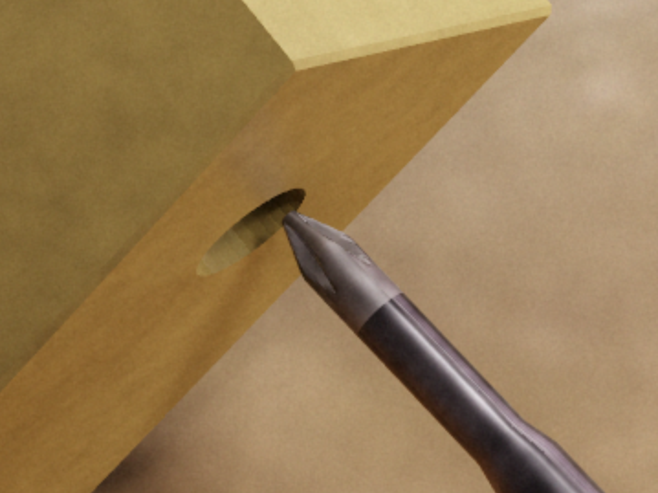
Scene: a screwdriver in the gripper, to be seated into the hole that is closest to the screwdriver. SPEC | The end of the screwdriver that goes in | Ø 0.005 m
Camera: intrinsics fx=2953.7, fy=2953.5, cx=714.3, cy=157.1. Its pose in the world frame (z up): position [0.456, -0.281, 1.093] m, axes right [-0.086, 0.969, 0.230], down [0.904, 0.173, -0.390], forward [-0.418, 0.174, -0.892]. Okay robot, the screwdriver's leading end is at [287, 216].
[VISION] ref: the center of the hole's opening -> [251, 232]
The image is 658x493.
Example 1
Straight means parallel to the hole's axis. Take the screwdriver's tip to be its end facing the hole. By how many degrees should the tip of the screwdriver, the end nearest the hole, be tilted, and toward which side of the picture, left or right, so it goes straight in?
4° to the right

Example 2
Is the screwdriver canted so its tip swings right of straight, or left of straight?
Left

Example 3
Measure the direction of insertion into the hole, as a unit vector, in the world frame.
[-0.70, -0.72, 0.00]

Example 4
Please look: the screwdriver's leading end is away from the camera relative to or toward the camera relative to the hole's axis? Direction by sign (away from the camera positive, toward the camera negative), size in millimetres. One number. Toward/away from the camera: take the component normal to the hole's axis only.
0.3

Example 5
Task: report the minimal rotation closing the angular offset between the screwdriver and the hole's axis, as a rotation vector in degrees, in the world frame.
[-1, 1, -4]

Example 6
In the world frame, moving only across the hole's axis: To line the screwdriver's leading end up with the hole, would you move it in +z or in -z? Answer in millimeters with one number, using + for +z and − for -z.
-0.7

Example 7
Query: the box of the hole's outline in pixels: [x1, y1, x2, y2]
[196, 188, 305, 275]

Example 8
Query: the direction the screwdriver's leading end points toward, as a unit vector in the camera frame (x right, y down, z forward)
[-0.69, -0.70, 0.16]

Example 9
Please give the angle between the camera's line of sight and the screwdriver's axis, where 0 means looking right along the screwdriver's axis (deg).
76°

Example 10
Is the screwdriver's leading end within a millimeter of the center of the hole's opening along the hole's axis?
Yes

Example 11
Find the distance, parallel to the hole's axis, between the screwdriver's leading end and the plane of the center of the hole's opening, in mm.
0.8 mm

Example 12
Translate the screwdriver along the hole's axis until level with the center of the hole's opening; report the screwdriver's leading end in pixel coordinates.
[281, 209]

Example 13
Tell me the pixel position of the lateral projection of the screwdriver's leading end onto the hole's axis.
[257, 239]
